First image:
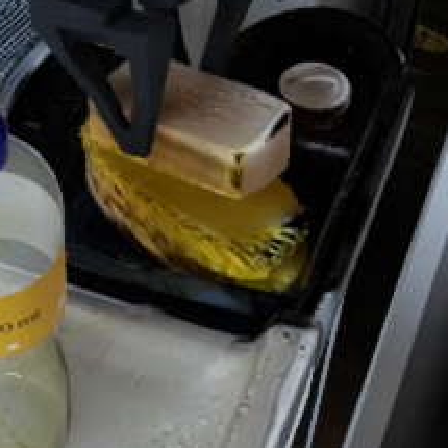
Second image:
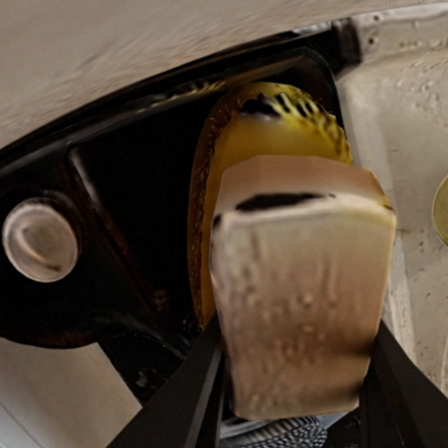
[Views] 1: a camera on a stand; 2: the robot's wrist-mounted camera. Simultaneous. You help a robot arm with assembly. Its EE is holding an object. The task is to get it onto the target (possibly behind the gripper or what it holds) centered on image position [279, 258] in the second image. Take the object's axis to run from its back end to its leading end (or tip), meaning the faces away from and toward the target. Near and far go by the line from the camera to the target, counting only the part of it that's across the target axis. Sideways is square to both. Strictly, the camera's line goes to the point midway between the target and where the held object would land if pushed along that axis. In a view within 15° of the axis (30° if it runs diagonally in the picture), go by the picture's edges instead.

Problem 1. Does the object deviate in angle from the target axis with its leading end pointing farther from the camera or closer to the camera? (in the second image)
closer
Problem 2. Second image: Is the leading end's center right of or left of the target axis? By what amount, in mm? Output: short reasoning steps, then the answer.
Leading end at (294, 276), target at (279, 258)
Gap along the axis ≈ 16.8 mm
Pushed straight on, it lands at (281, 256)
Its miss has a component of 3.3 px right
Scale that way ≈ 2.64 px/mm
Offset = 3.3 / 2.64 = 1.2 mm
=> right, 1.2 mm
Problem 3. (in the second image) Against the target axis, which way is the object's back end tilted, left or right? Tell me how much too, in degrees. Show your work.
Leading end at (294, 276)
30 mm back along its center line: (296, 342)
If it were straight, that would be at (323, 324)
The difference has a component of 32.9 px left
At about 3.53 px/mm, that's 32.9 / 3.53 = 9.3 mm
Its back end leans asin(9.3 / 30) = 18° that way, so its leading end points right
=> left, 18°
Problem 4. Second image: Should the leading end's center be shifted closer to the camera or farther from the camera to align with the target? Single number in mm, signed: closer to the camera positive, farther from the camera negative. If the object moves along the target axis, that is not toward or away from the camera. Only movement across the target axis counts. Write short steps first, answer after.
The second image: leading end at (294, 276), target at (279, 258)
The first image: leading end at (191, 149), target at (190, 170)
Let g be the gap along the axis, d the offset away from the second image's camera, and s the offset to the right in the second image
s ≈ 1.3 mm
In the second image it looks 7.8 mm out along the axis: 0.48 g + 0.88 d - 0.01 s = 7.8
In the first image it looks 9.5 mm out along the axis: 0.63 g + 0.07 d - 0.78 s = 9.5
Solving: g = 16.7 mm, d = -0.2 mm
=> -0.2
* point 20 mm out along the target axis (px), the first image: (192, 142)
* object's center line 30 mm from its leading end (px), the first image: (193, 93)
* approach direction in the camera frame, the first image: [0.05, 0.57, 0.82]
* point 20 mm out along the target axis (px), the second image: (293, 283)
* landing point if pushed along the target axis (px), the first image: (190, 172)
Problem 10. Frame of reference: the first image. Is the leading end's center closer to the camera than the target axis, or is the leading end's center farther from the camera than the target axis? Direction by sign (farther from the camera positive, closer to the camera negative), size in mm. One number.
-1.3
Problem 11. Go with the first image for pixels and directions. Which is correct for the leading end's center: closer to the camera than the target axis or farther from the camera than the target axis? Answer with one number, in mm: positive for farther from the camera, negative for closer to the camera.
-1.3
